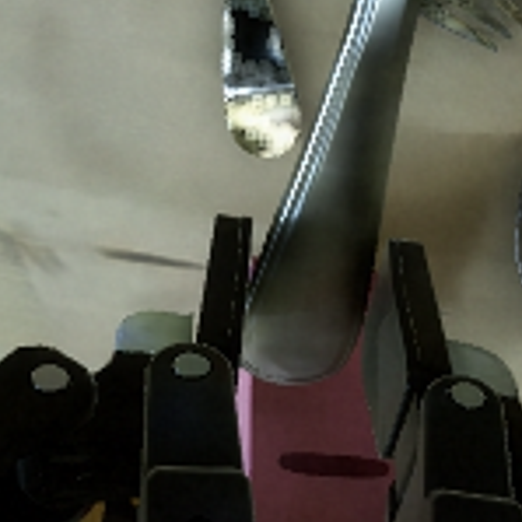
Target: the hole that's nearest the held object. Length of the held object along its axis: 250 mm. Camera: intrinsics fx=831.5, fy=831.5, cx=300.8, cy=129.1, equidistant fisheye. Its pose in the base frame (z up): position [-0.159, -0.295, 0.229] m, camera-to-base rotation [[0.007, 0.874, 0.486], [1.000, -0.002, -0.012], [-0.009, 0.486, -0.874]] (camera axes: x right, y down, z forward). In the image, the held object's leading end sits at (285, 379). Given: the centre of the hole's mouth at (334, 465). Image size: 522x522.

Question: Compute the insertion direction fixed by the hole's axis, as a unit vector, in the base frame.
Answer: [0.98, -0.19, 0.00]

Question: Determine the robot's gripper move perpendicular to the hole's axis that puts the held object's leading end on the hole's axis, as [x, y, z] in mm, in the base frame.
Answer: [3.0, 15.1, 4.3]

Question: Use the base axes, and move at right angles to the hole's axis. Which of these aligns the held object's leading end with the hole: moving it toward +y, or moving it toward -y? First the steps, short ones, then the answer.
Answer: Move to the right ≈ 16.0 mm, along [0.19, 0.96, 0.22]
Move away from the viewer ≈ -0.8 mm, along [0.04, 0.22, -0.98]
y: 16.0 × 0.96 + -0.8 × 0.22 = 15.2 mm
Answer: +y

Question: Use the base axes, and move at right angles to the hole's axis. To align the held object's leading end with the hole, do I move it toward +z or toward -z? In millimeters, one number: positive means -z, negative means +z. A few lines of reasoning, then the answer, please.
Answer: Move to the right ≈ 16.0 mm, along [0.19, 0.96, 0.22]
Move away from the viewer ≈ -0.8 mm, along [0.04, 0.22, -0.98]
z: 16.0 × 0.22 + -0.8 × -0.98 = 4.3 mm
Answer: -4.3

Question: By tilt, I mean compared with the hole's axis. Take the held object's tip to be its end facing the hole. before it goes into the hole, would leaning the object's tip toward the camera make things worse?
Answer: no

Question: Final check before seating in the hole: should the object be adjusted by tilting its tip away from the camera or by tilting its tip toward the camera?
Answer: It should be adjusted by tilting its tip 11° toward the camera.
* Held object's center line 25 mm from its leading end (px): (304, 308)
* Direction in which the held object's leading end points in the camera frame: [-0.16, 0.76, 0.63]
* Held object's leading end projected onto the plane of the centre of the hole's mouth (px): (268, 443)
